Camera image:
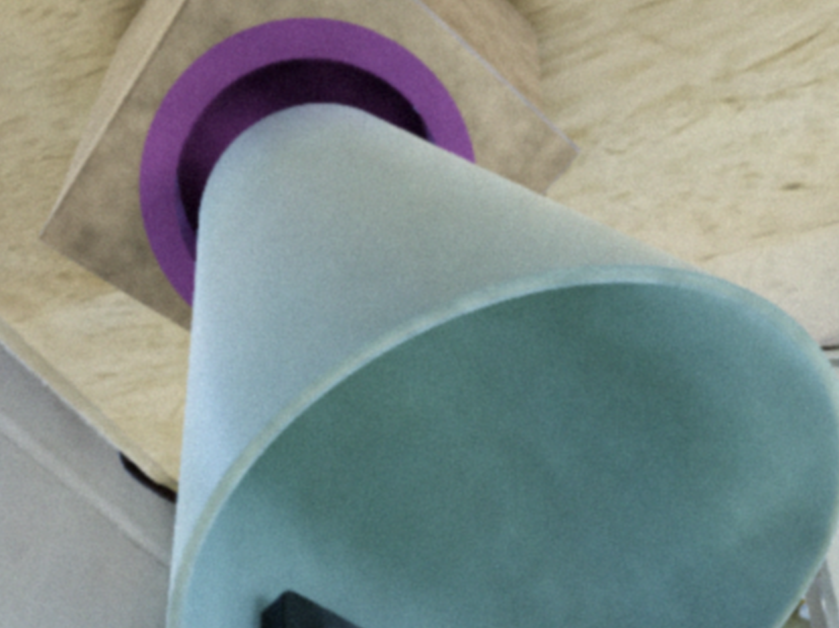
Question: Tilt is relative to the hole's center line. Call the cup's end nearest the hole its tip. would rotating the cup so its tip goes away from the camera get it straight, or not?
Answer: yes
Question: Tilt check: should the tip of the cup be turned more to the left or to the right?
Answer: right
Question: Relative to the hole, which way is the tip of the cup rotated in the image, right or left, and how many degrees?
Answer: Left, 7 degrees
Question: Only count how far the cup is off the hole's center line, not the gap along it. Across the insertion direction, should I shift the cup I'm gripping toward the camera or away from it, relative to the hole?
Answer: I should shift it toward the camera.
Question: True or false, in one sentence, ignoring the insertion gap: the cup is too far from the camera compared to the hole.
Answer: True, it is too far from the camera.
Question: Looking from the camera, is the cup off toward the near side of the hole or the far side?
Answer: Far side
